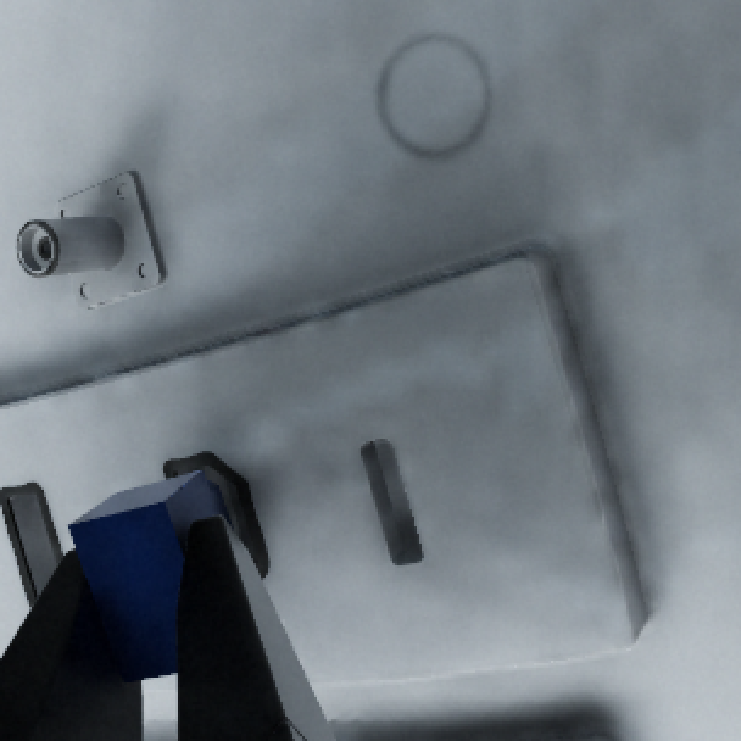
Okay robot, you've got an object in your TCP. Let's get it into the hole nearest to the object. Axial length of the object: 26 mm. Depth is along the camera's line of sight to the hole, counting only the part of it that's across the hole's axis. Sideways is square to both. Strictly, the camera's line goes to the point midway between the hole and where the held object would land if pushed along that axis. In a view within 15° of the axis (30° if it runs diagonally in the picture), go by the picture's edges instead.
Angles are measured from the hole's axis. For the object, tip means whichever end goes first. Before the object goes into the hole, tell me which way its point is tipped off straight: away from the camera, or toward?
Away

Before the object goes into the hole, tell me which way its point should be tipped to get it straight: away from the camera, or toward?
Toward

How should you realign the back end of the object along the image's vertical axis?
Tilt it up

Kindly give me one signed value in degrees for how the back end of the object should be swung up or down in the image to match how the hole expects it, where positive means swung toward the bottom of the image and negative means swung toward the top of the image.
-7°

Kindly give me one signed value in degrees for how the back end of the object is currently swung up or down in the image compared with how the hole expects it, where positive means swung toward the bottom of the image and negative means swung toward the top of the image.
+7°
